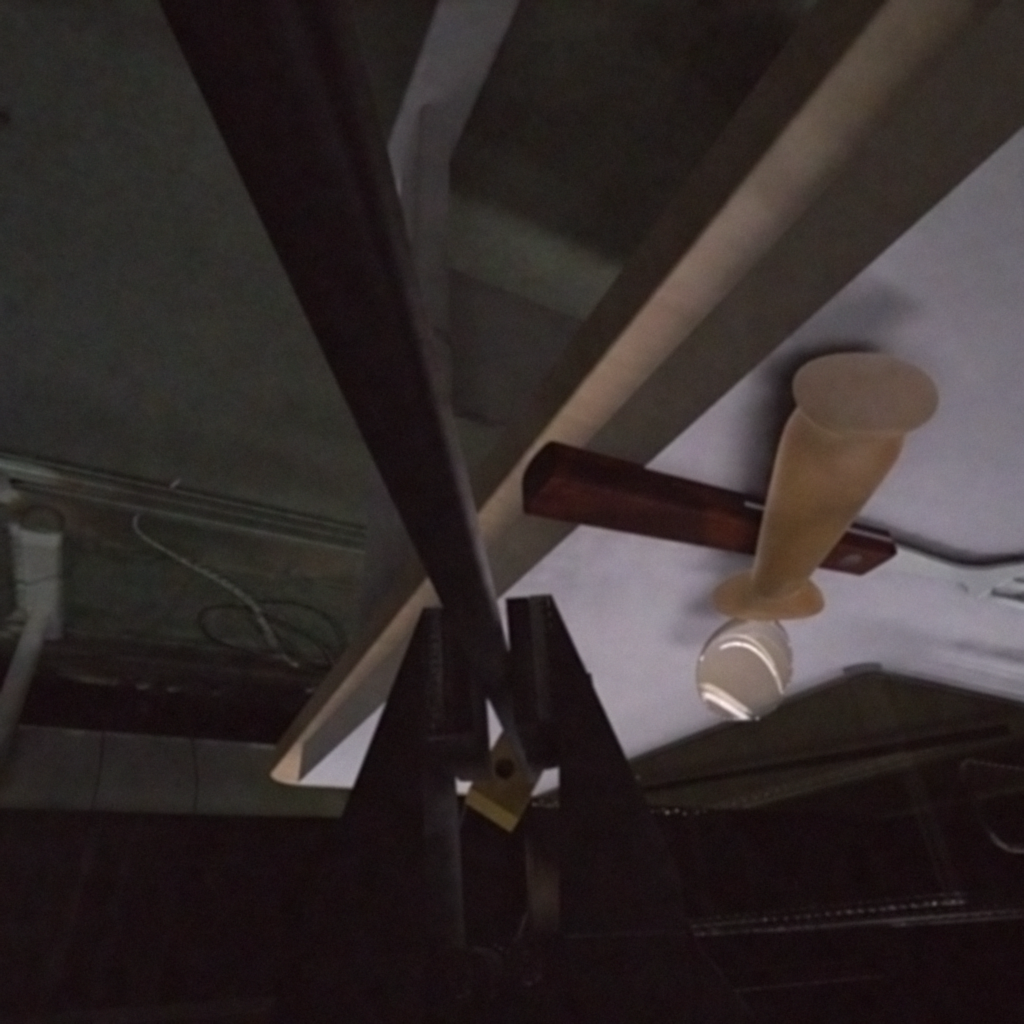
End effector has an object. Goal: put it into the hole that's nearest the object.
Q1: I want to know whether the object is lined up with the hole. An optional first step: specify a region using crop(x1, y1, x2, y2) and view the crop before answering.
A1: crop(480, 710, 590, 820)
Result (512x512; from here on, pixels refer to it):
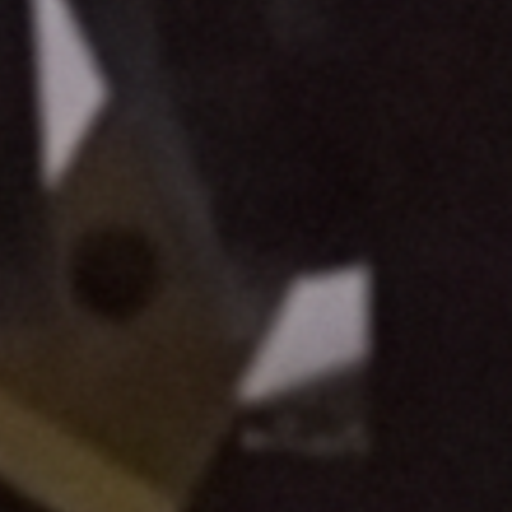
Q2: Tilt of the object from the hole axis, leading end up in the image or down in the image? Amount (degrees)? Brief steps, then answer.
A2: Leading end at (241, 312)
50 mm back along its center line: (199, 193)
If it were straight, that would be at (359, 102)
The difference has a component of 90.1 px down in the image
At about 18.43 px/mm, that's 90.1 / 18.43 = 4.9 mm
Its tail end leans asin(4.9 / 50) = 6° that way, so its leading end points up in the image
=> up, 6°
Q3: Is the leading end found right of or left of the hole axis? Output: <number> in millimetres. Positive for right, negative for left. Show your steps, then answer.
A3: Leading end at (241, 312), hole at (115, 270)
Gap along the axis ≈ 1.6 mm
Pushed straight in, it lands at (238, 317)
Its miss has a component of 122.8 px right
Scale that way ≈ 14.25 px/mm
Offset = 122.8 / 14.25 = 8.6 mm
=> 8.6
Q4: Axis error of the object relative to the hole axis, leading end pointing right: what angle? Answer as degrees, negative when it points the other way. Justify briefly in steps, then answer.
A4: Leading end at (241, 312)
50 mm back along its center line: (199, 193)
If it were straight, that would be at (359, 102)
The difference has a component of 159.5 px left
At about 17.88 px/mm, that's 159.5 / 17.88 = 8.9 mm
Its tail end leans asin(8.9 / 50) = 10° that way, so its leading end points right
=> 10
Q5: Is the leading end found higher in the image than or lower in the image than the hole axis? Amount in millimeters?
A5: lower, 3.0 mm
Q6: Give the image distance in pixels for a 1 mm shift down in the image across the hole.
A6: 14.9
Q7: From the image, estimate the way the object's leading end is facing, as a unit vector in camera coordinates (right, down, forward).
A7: [0.07, 0.48, 0.87]
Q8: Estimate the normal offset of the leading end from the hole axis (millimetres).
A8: 9.1 mm
